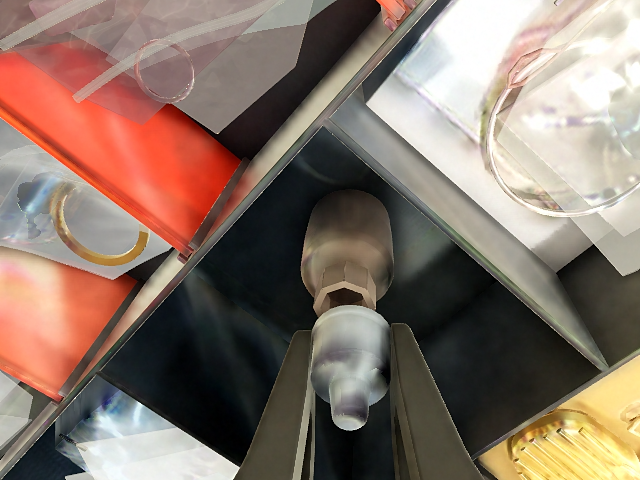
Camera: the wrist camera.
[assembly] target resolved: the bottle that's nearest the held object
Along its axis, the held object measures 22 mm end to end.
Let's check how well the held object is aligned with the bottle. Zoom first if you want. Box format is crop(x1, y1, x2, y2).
crop(270, 260, 490, 480)
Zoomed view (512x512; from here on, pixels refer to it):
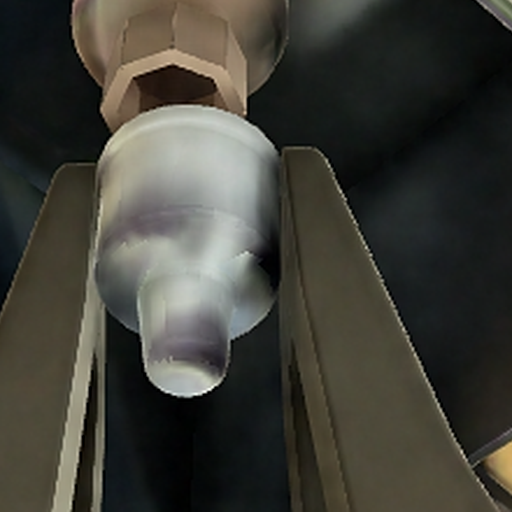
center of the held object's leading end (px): (191, 175)
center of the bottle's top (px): (172, 111)
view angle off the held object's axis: 43°
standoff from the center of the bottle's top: 1 mm
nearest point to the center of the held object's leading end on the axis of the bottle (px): (172, 119)
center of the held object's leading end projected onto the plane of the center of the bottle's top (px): (192, 167)
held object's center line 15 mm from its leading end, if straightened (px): (185, 292)
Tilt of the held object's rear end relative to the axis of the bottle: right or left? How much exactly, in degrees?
1° right
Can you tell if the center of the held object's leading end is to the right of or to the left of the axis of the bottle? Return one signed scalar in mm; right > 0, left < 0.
+2
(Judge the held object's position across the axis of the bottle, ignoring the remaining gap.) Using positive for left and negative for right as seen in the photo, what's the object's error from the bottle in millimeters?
-2 mm
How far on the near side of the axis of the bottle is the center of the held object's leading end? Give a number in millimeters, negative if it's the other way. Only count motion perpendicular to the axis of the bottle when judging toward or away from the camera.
-6
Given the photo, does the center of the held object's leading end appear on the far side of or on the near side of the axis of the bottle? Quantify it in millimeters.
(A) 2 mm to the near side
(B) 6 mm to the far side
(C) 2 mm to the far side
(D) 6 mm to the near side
B
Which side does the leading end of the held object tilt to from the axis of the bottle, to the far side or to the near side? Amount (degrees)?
6° to the near side
